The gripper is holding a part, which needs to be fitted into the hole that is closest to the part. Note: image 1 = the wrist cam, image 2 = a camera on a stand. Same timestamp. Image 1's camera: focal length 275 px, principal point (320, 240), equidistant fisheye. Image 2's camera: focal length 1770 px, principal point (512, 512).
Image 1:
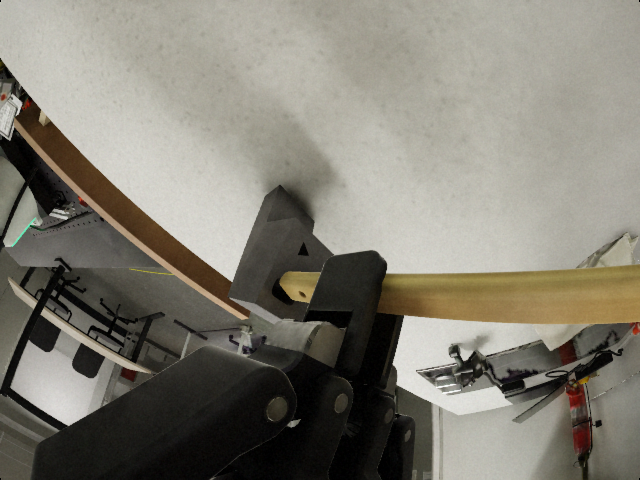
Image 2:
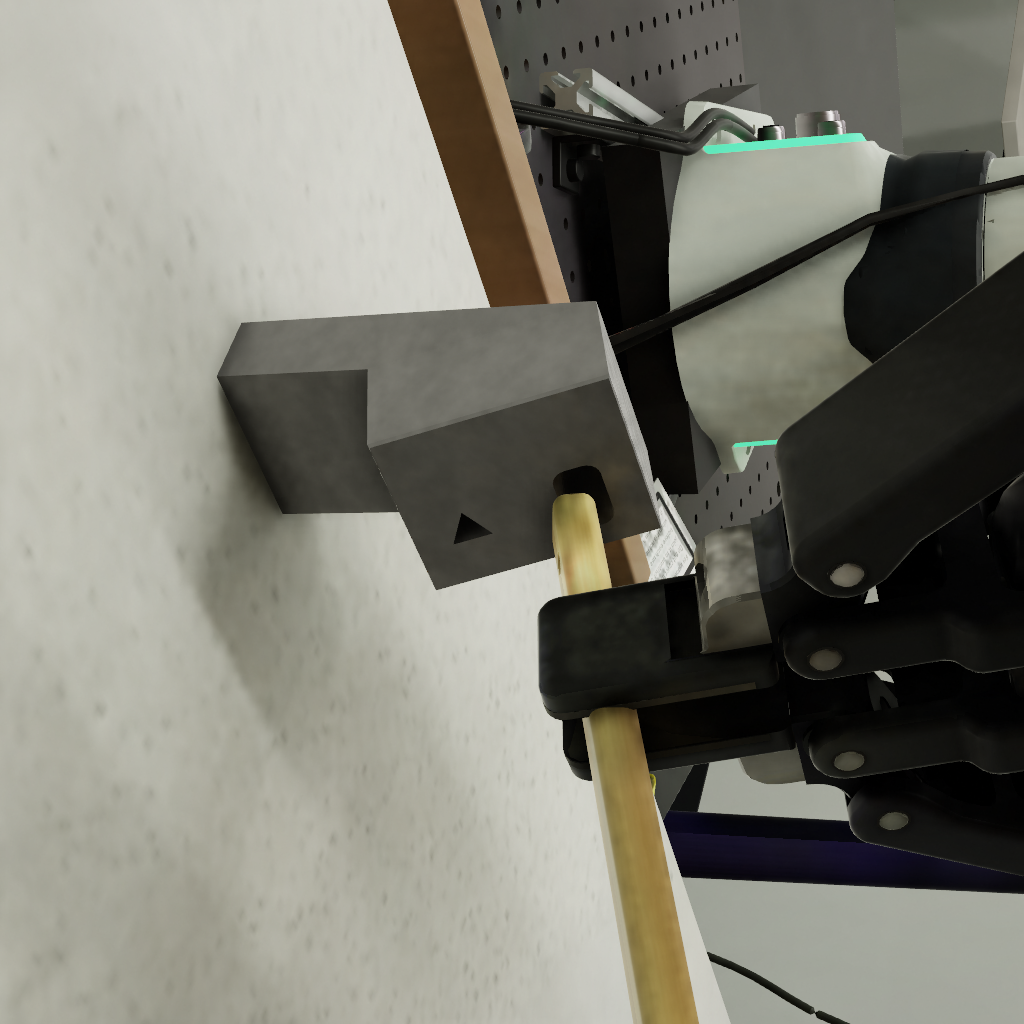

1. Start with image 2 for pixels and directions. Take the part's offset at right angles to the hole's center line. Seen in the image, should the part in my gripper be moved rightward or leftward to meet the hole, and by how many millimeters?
Rightward, 2.5 mm
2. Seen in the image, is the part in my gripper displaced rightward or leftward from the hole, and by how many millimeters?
Leftward, 2.5 mm
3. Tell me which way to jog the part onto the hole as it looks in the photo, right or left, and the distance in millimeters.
Right, 2.5 millimeters
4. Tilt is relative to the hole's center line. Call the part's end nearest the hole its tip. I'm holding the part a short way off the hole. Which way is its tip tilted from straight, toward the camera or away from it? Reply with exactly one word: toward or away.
toward
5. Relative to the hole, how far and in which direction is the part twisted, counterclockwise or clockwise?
It's twisted 16.6° clockwise.
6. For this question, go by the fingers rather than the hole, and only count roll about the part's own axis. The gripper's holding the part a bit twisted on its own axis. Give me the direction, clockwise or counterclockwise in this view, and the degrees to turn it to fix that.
Counterclockwise, 13.9°
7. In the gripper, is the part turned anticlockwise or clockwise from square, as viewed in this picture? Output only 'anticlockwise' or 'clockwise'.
clockwise
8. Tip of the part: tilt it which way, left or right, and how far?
1.9° to the right
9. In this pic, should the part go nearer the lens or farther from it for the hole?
Nearer
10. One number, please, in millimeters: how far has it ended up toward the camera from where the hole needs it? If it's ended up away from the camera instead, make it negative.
-1.7 mm
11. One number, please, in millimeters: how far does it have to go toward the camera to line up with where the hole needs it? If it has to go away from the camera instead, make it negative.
+1.7 mm
